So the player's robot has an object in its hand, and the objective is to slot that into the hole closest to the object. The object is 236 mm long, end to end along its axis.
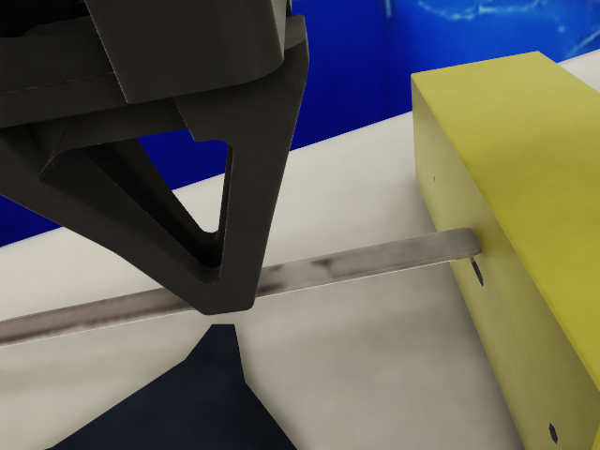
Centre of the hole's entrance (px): (476, 268)
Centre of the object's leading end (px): (476, 239)
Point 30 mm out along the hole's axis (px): (368, 282)
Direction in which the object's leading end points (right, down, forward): [0.97, -0.20, -0.14]
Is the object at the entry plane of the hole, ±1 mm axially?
Yes
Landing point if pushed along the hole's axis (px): (477, 239)
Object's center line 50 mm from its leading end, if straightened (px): (291, 266)
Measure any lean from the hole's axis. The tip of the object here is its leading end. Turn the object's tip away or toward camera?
away
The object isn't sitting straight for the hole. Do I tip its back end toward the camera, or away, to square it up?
Toward
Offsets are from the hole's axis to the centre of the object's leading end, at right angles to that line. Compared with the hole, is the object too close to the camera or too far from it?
Too close
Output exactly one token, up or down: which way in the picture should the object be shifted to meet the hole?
down
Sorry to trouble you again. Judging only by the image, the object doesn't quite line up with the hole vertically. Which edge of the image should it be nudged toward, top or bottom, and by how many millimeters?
Bottom, 7.6 mm
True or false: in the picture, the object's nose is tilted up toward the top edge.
True
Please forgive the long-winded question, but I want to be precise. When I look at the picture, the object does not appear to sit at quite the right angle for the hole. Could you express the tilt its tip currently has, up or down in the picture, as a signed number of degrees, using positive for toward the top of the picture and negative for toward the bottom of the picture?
+3°
